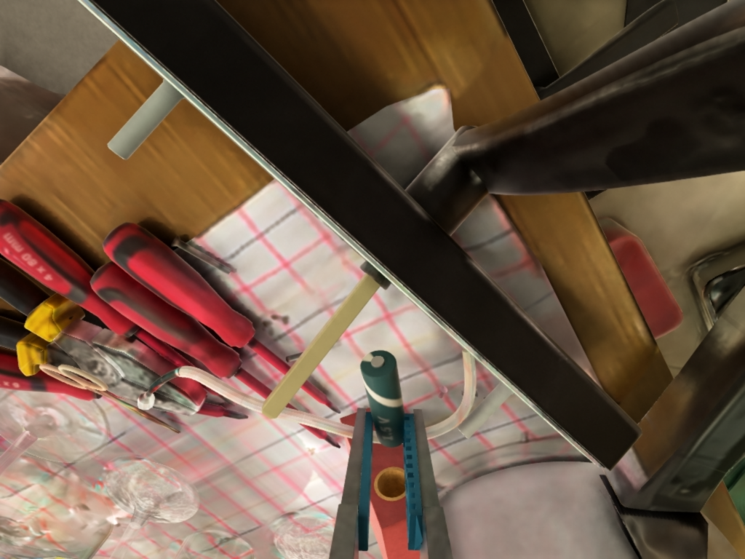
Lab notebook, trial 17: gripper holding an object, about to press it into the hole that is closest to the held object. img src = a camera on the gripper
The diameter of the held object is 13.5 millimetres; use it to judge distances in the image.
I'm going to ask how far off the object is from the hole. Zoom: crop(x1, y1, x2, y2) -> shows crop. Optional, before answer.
crop(290, 290, 520, 520)
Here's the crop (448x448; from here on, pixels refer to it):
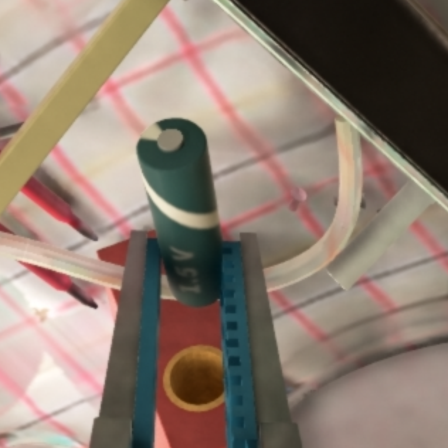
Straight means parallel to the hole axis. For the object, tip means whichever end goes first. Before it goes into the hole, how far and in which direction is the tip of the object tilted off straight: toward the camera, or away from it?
10° away from the camera
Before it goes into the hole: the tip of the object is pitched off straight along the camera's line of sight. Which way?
Away from the lens
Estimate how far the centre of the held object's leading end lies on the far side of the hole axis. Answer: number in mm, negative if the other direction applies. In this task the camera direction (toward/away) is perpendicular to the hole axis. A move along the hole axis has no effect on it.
-2.9
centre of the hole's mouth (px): [199, 377]
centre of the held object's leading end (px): [198, 280]
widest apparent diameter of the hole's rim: 60 px
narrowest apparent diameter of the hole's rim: 54 px
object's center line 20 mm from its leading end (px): [188, 226]
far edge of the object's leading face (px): [193, 254]
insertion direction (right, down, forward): [0.14, 0.88, 0.45]
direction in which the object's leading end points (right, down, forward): [0.14, 0.79, 0.60]
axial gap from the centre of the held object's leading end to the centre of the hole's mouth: 35.6 mm
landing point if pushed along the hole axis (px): [216, 384]
